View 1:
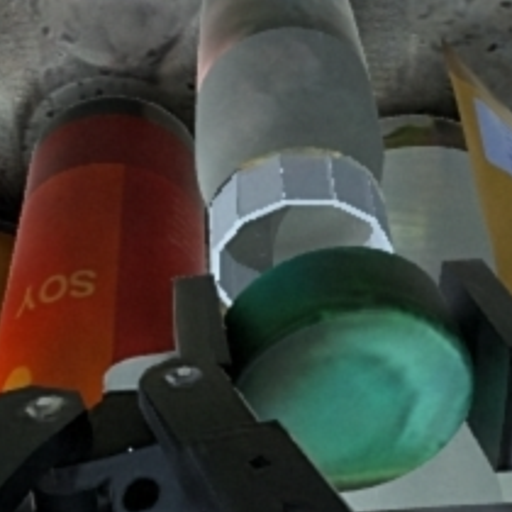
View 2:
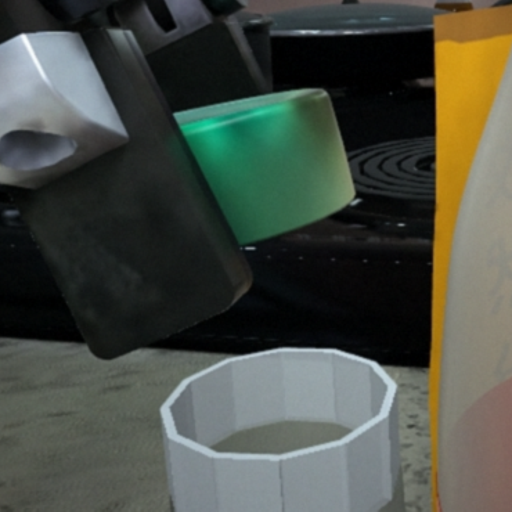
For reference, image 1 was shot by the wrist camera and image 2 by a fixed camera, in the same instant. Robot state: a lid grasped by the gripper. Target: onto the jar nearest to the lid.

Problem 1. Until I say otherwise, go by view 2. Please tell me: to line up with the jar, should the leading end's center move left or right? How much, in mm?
right, 6.8 mm
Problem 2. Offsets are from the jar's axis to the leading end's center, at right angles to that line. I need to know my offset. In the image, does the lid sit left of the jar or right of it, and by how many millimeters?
Left of it, 6.8 mm
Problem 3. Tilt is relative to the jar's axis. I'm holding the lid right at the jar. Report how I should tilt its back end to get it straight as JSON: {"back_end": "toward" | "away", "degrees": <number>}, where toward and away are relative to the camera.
{"back_end": "toward", "degrees": 6}
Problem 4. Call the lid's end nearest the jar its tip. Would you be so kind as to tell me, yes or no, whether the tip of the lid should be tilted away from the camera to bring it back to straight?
Yes
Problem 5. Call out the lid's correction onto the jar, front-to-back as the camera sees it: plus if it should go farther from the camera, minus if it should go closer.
-4.7 mm
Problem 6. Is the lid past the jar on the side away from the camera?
Yes
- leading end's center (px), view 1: x=330, y=344
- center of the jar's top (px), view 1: x=300, y=268
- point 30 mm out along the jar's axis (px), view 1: x=313, y=385
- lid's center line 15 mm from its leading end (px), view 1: x=345, y=400
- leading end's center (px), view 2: x=222, y=226
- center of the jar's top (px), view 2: x=280, y=396
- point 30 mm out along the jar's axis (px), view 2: x=267, y=213
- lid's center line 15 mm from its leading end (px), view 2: x=197, y=132
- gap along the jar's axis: 27.2 mm
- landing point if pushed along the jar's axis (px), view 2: x=236, y=388
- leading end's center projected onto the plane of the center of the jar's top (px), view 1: x=316, y=238
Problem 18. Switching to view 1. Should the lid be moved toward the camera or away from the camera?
away from the camera
